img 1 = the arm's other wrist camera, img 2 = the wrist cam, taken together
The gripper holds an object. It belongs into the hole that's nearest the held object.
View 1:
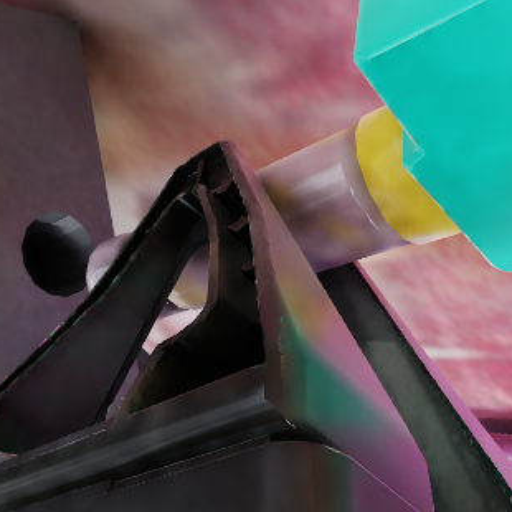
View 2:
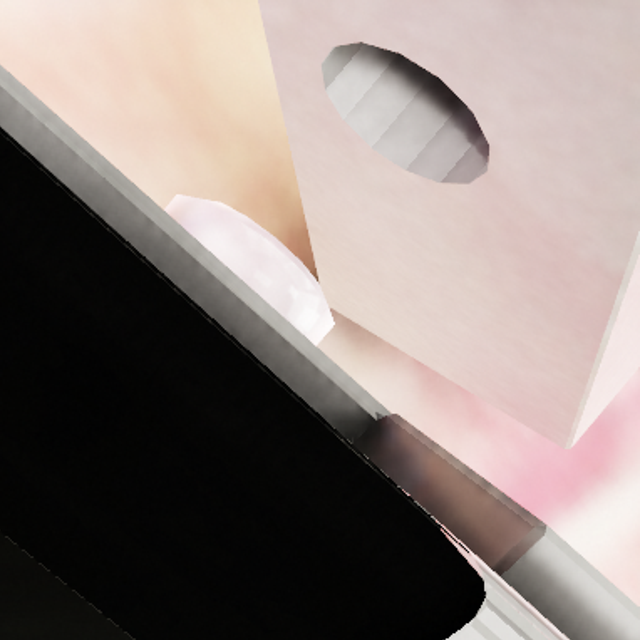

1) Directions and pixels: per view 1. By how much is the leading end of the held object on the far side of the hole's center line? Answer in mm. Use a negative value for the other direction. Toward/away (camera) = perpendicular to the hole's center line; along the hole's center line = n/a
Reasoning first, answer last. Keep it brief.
View 1: leading end at (119, 285), hole at (60, 253)
View 2: leading end at (262, 250), hole at (402, 116)
Let g be the gap along the axis, d the offset away from view 1's camera, and s the offset downward in view 1
s ≈ 11.9 mm
In view 1 it looks 9.8 mm out along the axis: 0.58 g + 0.81 d - 0.05 s = 9.8
In view 2 it looks 17.7 mm out along the axis: 0.9 g + 0.25 d - 0.36 s = 17.7
Solving: g = 26.0 mm, d = -5.8 mm
Answer: -5.8
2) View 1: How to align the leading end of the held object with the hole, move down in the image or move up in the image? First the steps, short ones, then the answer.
Leading end at (119, 285), hole at (60, 253)
Gap along the axis ≈ 25.9 mm
Pushed straight in, it lands at (57, 303)
Its miss has a component of 46.4 px down in the image
Scale that way ≈ 3.9 px/mm
Offset = 46.4 / 3.9 = 11.9 mm
Answer: Up
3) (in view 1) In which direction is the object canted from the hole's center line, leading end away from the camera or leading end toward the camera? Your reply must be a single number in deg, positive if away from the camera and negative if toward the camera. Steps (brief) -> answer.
If it were straight, the object would be seen about 39° from end-on
It's seen about 42° from end-on
Its tail end leans 42 - 39 = 3° away from the camera, so its leading end points toward the camera
Answer: -3
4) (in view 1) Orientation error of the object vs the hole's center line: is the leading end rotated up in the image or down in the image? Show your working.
Leading end at (119, 285)
50 mm back along its center line: (302, 214)
If it were straight, that would be at (300, 231)
The difference has a component of 15.5 px up in the image
At about 5.91 px/mm, that's 15.5 / 5.91 = 2.6 mm
Its tail end leans asin(2.6 / 50) = 3° that way, so its leading end points down in the image
Answer: Down
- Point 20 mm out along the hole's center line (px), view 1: (105, 235)
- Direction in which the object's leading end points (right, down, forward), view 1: [-0.66, 0.35, 0.66]
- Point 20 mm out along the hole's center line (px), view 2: (290, 251)
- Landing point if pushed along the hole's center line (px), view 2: (424, 56)
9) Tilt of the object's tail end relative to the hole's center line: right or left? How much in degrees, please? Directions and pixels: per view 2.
Left, 1°
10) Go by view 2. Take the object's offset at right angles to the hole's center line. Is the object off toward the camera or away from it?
toward
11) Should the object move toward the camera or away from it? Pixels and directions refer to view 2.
away
